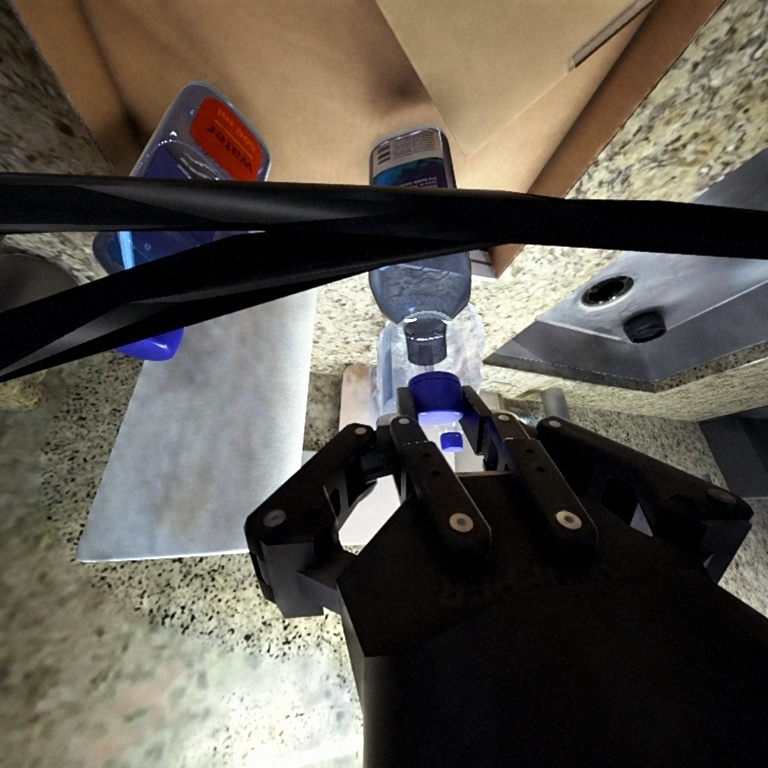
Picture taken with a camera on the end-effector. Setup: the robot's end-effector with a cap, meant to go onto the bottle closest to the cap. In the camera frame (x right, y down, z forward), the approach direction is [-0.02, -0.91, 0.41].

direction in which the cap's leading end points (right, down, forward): [-0.02, -0.92, 0.40]

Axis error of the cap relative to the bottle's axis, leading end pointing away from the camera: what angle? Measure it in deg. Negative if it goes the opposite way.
-1
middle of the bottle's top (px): [427, 356]
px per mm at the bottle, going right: 1.8

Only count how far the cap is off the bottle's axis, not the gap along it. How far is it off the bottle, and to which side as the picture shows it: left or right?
2.0 mm to the right

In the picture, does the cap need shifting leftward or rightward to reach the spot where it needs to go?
It needs shifting leftward.
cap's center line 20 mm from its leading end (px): [436, 415]
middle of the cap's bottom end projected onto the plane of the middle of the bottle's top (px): [431, 360]
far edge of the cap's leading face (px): [433, 391]

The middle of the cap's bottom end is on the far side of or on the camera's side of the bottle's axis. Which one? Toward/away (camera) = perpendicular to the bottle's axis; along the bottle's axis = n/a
far side
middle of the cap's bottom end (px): [433, 381]

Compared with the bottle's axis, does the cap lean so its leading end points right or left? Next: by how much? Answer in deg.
0°
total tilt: 1°
